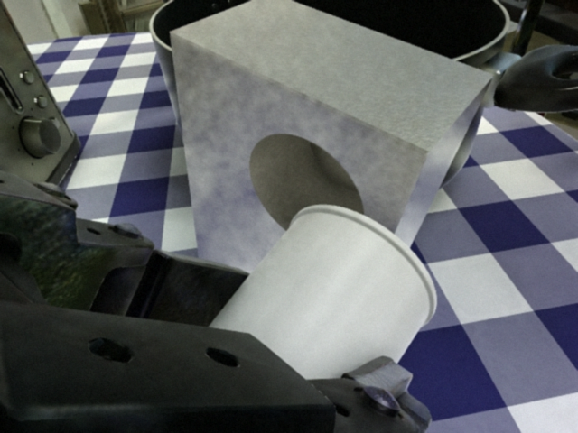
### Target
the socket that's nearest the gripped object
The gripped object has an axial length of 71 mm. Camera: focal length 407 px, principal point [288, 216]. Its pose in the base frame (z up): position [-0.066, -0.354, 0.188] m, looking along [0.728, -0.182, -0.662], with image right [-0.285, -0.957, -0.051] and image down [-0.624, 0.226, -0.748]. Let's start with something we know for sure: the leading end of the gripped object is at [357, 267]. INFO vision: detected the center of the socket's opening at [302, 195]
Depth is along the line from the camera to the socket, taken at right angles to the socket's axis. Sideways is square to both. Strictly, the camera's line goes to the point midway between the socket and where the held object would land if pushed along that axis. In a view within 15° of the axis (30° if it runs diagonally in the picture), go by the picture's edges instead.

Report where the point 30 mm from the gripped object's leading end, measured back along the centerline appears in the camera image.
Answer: [294, 350]

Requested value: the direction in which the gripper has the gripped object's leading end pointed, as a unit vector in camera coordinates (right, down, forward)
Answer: [0.60, -0.60, 0.52]

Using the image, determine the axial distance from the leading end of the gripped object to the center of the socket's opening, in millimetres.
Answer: 20 mm

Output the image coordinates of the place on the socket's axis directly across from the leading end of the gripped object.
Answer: [267, 227]

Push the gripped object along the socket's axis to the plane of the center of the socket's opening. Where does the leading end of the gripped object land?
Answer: [389, 227]

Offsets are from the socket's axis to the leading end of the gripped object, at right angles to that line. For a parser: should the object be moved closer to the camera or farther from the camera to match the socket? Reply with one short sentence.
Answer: It should be moved farther from the camera.

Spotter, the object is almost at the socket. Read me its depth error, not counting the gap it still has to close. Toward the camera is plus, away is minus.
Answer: +17 mm

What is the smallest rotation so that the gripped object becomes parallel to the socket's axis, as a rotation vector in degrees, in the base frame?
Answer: [3, 3, 1]

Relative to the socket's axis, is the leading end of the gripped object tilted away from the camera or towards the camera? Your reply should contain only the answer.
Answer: towards

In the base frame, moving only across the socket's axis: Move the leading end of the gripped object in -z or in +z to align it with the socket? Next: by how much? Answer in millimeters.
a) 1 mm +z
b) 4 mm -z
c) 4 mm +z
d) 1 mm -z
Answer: d

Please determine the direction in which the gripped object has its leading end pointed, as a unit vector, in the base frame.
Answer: [0.58, -0.81, 0.08]
